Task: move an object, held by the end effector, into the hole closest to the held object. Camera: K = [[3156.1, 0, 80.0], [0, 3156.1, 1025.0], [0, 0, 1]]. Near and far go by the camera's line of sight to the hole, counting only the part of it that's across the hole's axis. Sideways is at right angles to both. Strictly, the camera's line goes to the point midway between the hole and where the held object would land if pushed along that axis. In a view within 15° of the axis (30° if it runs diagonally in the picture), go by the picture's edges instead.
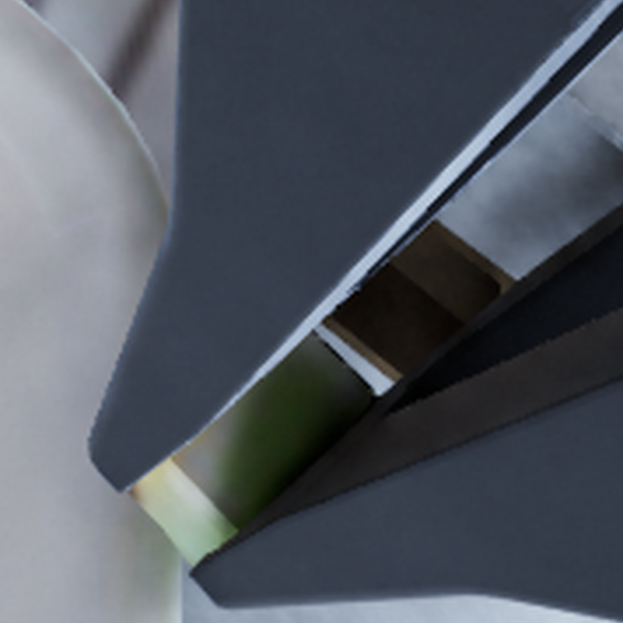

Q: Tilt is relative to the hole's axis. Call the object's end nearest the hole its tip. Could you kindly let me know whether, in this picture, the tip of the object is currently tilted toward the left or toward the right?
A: The tip is tilted toward the right.
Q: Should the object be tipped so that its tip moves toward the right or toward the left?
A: Its tip should move toward the left.
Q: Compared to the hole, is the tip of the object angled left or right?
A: Right.
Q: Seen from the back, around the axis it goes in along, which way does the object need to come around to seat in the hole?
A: Counterclockwise
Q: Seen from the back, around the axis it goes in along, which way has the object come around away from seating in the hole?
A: Clockwise
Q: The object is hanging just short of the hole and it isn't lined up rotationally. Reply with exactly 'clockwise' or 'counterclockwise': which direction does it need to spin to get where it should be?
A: counterclockwise
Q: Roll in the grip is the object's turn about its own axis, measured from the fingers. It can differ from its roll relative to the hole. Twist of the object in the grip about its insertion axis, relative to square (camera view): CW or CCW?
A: CCW
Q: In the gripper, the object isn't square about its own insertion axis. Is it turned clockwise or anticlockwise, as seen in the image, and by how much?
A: anticlockwise, 7°
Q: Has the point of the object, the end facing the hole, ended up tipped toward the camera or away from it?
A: Toward the camera
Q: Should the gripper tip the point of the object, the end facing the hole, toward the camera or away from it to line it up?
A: Away from it
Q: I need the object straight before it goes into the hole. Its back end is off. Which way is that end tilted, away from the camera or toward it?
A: Away from the camera.
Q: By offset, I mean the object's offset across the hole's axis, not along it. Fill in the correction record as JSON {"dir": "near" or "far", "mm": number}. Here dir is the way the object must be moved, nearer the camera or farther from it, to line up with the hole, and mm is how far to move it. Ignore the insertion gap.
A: {"dir": "far", "mm": 2.8}
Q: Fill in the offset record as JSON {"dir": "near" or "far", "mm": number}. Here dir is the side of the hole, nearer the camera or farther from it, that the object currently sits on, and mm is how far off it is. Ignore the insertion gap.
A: {"dir": "near", "mm": 2.8}
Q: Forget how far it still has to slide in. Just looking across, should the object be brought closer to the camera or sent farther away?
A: farther away
